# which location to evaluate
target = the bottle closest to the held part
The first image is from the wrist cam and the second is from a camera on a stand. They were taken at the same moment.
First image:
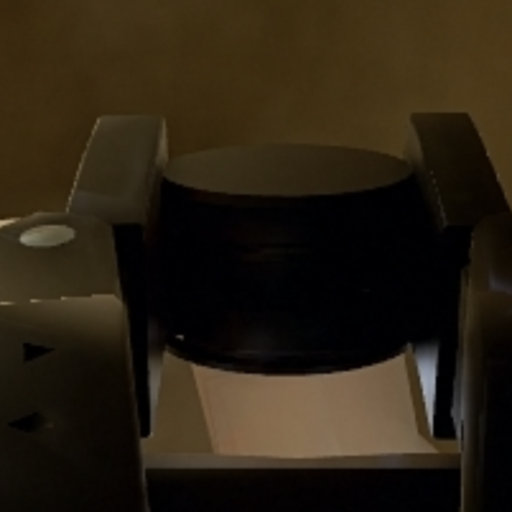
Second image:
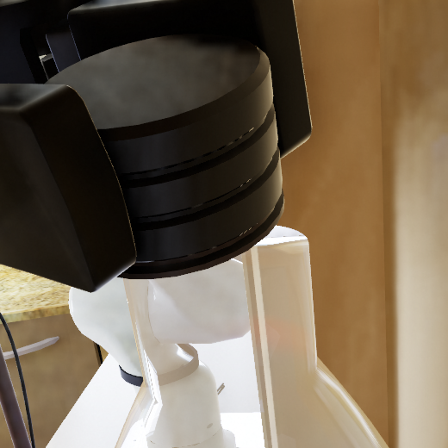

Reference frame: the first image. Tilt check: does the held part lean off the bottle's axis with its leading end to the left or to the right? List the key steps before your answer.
Leading end at x=286, y=331
10 mm back along its center line: x=286, y=246
If it were straight, that would be at x=268, y=252
The difference has a component of 18.2 px to the right
At about 9.02 px/mm, that's 18.2 / 9.02 = 2.0 mm
Its back end leans asin(2.0 / 10) = 12° that way, so its leading end points to the left
=> Left
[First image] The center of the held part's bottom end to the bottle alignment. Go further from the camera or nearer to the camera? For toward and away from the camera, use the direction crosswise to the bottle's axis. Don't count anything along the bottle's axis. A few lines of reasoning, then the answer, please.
The first image: leading end at x=286, y=331, bottle at x=293, y=337
The second image: leading end at x=175, y=217, bottle at x=213, y=253
Let g be the gap along the axis, d the offset away from the first image's camera, and s the offset to the right in the first image
s ≈ -0.7 mm
In the first image it looks 0.8 mm out along the axis: 0.9 g + 0.45 d = 0.8
In the second image it looks -4.5 mm across the axis (right is positive): 0.74 d - 0.68 s = -4.5
Solving: g = 4.3 mm, d = -6.7 mm
=> Further
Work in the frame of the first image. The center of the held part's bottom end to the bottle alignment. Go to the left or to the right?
Right
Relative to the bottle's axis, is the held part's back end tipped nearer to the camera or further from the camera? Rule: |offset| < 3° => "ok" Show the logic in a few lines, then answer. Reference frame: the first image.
If it were straight, the held part would be seen about 64° from end-on
It's seen about 72° from end-on
Its back end leans 72 - 64 = 8° further from the camera, so its leading end points nearer to the camera
=> Further
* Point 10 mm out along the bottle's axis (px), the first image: x=277, y=261
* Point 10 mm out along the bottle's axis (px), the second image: x=203, y=177
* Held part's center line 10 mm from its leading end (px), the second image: x=160, y=147
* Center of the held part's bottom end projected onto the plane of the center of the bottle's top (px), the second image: x=180, y=247
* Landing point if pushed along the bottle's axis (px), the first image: x=293, y=364
